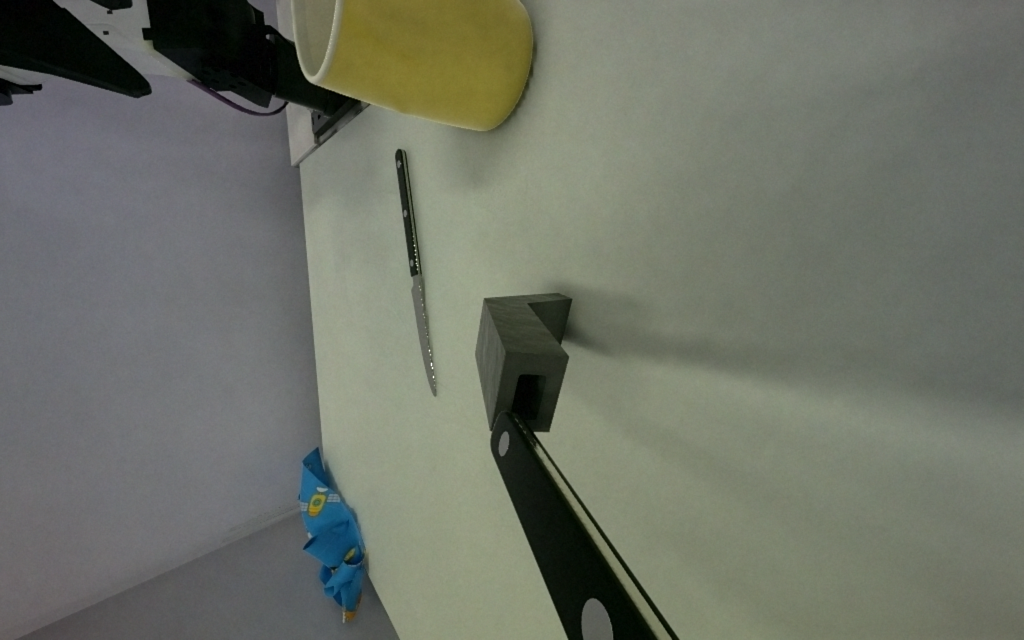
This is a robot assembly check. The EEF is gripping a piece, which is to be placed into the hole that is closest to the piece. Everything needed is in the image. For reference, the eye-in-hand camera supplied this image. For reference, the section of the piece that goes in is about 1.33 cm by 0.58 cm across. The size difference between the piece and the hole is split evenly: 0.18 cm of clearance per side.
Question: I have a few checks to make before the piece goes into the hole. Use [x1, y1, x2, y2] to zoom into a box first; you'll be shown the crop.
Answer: [350, 310, 630, 590]
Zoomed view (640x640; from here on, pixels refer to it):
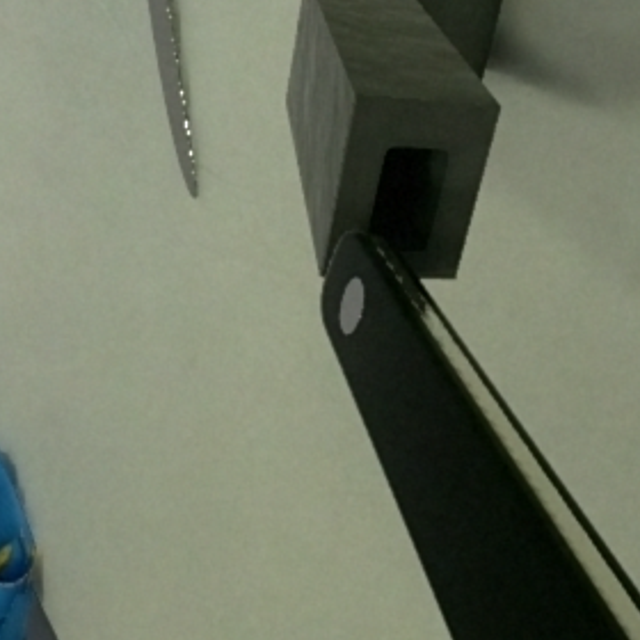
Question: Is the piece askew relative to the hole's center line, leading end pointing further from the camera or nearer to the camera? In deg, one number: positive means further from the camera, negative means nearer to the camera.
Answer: 9
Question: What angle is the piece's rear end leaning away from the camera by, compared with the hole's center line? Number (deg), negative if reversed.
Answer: -9
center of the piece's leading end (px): (346, 261)
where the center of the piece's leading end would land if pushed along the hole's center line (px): (343, 248)
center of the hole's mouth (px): (407, 200)
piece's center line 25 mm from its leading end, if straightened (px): (386, 418)
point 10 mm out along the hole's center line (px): (426, 246)
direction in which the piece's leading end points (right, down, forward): [-0.29, -0.16, 0.94]
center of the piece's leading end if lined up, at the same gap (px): (412, 212)
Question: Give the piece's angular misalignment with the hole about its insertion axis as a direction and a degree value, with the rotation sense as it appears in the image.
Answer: clockwise 14 deg
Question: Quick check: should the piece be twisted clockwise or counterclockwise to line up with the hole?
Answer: counterclockwise
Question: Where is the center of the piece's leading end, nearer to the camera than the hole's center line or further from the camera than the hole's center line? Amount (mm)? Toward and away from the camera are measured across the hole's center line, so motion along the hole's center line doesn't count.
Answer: 4.0 mm further
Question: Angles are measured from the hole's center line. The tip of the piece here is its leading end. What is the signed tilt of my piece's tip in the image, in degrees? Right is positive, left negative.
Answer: -8°
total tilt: 12°
